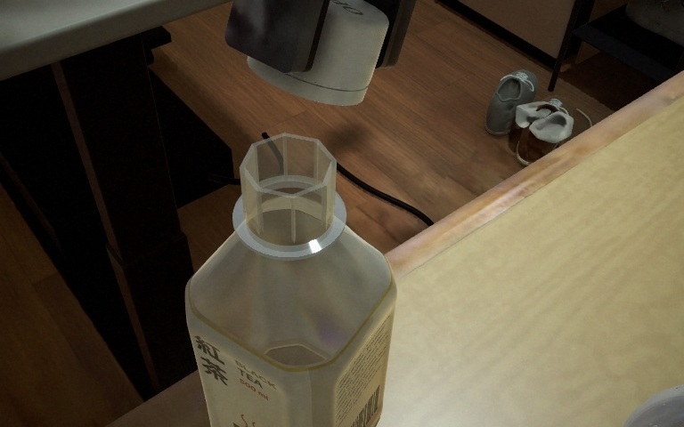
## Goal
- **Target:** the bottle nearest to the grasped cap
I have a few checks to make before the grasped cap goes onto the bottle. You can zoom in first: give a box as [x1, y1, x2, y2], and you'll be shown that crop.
[160, 0, 510, 350]
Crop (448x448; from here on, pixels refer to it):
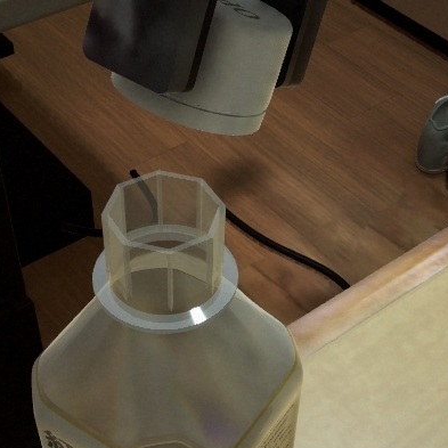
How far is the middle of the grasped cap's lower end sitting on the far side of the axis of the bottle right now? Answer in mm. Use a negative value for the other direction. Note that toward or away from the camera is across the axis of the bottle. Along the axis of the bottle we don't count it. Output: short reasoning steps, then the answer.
Lower end at (186, 100), bottle at (164, 209)
Gap along the axis ≈ 21.0 mm
Pushed straight on, it lands at (186, 181)
Its miss has a component of 28.2 px away from the camera
Scale that way ≈ 3.15 px/mm
Offset = 28.2 / 3.15 = 9.0 mm
So: +9.0
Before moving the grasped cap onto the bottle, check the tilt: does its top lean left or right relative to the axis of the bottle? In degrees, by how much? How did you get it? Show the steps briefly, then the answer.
Lower end at (186, 100)
20 mm back along its center line: (218, 3)
If it were straight, that would be at (186, 10)
The difference has a component of 33.5 px right
At about 5.4 px/mm, that's 33.5 / 5.4 = 6.2 mm
Its top leans asin(6.2 / 20) = 18° that way, so its lower end points left
So: 18° right
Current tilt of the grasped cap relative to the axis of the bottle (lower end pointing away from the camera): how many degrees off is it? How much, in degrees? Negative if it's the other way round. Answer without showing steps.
-16
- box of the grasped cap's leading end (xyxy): [110, 67, 259, 137]
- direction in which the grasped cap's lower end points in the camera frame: [-0.33, 0.83, 0.46]
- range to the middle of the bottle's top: 18.7 cm
